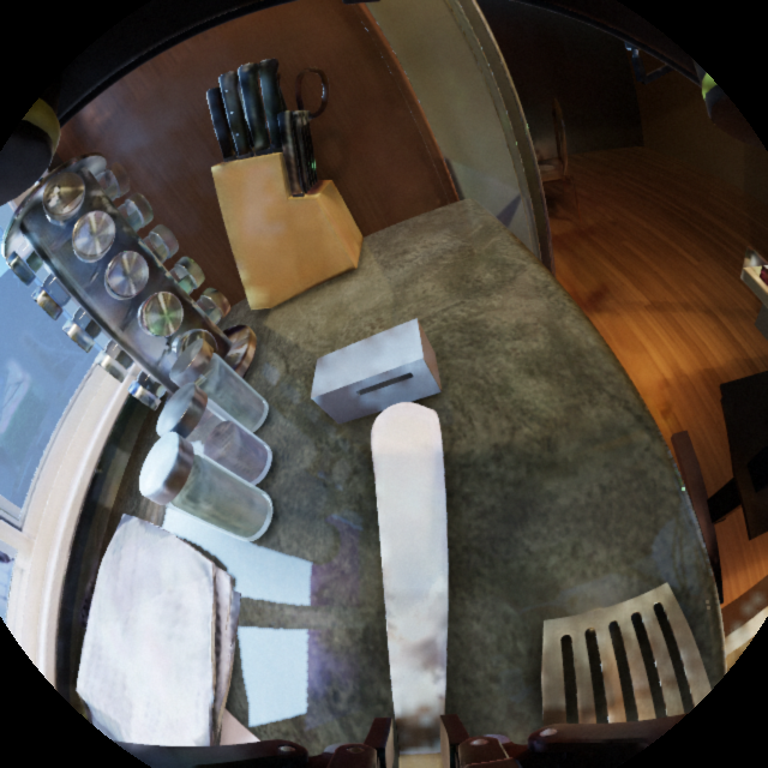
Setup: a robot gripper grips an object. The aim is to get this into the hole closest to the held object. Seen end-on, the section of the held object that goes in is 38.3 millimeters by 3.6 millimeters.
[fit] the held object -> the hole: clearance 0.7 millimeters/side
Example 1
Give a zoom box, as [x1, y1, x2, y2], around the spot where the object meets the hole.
[270, 350, 600, 680]
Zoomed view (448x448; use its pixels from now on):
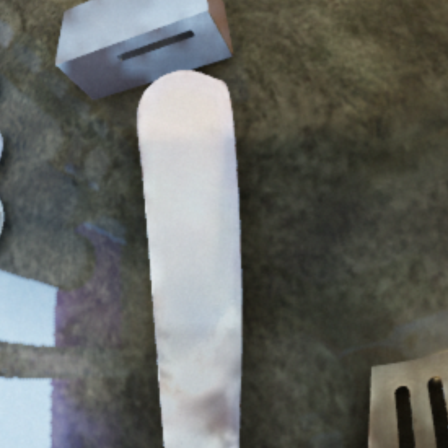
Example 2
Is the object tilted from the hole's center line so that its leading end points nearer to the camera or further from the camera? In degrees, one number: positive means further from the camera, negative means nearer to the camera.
+1.3
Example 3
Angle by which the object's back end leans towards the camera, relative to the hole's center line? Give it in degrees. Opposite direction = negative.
+1.3
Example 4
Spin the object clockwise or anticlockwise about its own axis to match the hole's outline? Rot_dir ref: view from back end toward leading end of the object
anticlockwise
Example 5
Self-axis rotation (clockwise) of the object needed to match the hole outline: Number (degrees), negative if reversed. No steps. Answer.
-20.8
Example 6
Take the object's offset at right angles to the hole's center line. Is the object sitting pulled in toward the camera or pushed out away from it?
Pulled in toward the camera, 2.9 mm.
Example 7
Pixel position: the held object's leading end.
[182, 72]
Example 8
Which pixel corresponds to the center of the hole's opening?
[154, 46]
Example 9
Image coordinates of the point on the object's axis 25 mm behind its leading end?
[185, 120]
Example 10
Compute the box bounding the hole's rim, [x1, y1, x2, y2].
[115, 29, 195, 61]
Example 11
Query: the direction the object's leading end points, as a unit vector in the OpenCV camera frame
[-0.02, -0.73, 0.68]
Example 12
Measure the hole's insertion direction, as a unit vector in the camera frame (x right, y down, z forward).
[-0.02, -0.75, 0.66]
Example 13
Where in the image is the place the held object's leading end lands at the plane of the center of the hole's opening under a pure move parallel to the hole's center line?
[179, 40]
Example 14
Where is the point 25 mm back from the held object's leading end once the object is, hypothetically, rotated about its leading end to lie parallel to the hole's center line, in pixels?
[186, 121]
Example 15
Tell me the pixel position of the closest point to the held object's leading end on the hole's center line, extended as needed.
[155, 77]
